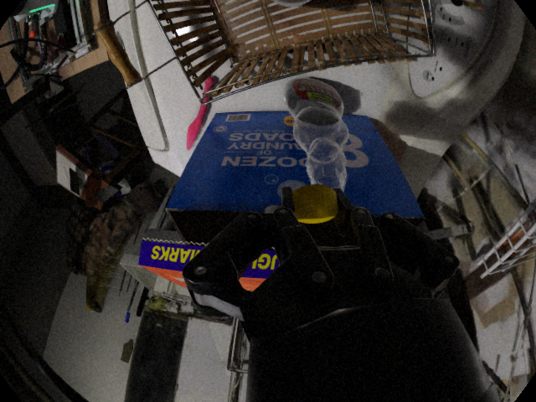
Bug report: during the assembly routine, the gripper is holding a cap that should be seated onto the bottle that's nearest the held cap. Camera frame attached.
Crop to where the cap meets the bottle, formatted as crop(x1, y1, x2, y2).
crop(220, 120, 360, 260)
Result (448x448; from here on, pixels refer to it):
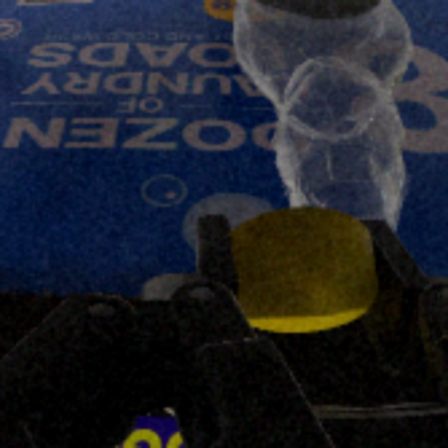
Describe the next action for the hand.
Swing the cap's rear end 14° nearer to the camera, pivoting on its leading end. Shift the cap 13 mm to the right and 13 mm further from the camera. Then push it straight on.
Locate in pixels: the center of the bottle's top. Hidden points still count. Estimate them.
(347, 219)
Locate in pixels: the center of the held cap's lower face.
(297, 245)
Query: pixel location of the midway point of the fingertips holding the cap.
(289, 249)
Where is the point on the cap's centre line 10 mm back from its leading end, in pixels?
(301, 283)
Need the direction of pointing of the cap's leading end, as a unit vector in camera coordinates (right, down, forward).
[0.01, -0.87, 0.49]
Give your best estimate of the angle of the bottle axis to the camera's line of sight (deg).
45
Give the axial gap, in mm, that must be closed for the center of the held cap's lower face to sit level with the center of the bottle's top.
19 mm
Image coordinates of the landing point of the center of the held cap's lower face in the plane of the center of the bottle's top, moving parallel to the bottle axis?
(292, 190)
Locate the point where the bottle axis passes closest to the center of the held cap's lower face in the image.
(355, 274)
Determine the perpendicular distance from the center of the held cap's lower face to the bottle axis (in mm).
18
